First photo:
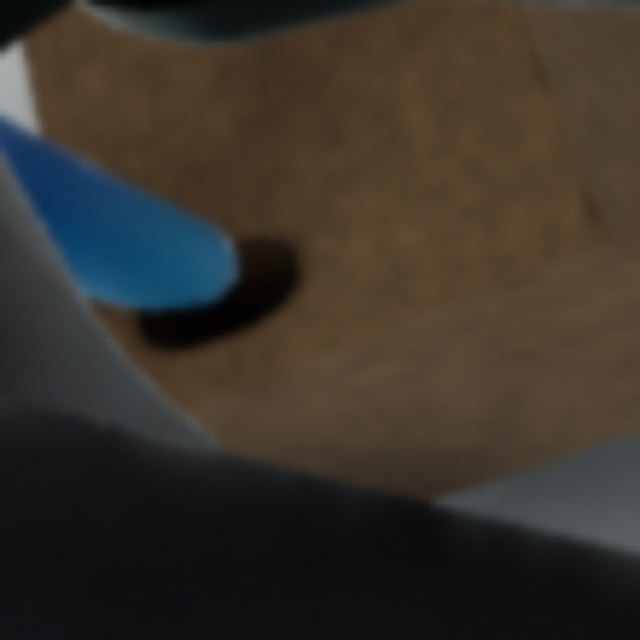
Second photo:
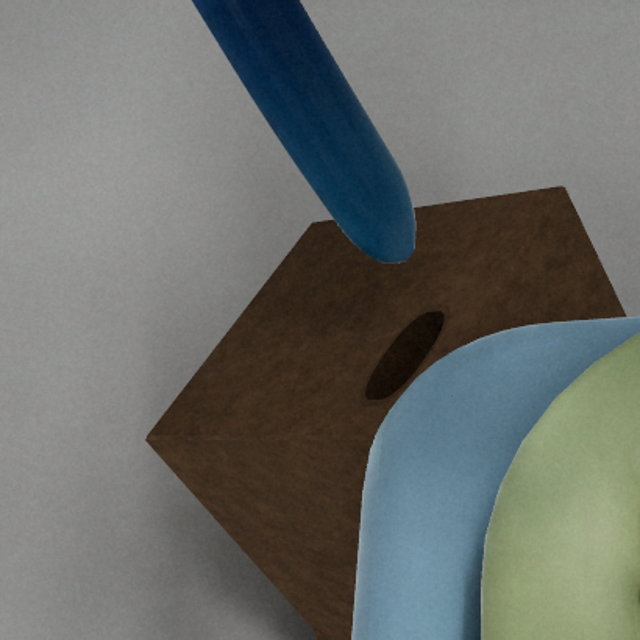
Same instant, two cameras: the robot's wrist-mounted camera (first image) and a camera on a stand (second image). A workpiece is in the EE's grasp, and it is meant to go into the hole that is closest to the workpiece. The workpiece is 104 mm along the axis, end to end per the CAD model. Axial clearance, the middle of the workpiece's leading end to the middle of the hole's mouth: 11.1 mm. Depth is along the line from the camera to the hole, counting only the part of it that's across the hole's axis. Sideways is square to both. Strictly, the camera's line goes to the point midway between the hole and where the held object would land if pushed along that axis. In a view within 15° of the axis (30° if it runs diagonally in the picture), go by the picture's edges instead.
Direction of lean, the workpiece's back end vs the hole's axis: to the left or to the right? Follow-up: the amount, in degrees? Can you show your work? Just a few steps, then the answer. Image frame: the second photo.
Leading end at (405, 254)
30 mm back along its center line: (260, 18)
If it were straight, that would be at (262, 17)
The difference has a component of 2.5 px to the left
At about 9.85 px/mm, that's 2.5 / 9.85 = 0.3 mm
Its back end leans asin(0.3 / 30) = 1° that way, so its leading end points to the right
Answer: 1° left
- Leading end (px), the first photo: (209, 289)
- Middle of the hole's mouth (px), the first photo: (217, 294)
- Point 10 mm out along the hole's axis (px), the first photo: (154, 263)
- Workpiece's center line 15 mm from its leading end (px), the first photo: (104, 237)
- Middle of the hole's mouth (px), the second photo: (405, 354)
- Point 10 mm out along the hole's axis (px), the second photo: (364, 291)
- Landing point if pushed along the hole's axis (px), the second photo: (449, 326)
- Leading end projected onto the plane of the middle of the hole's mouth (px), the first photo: (278, 323)
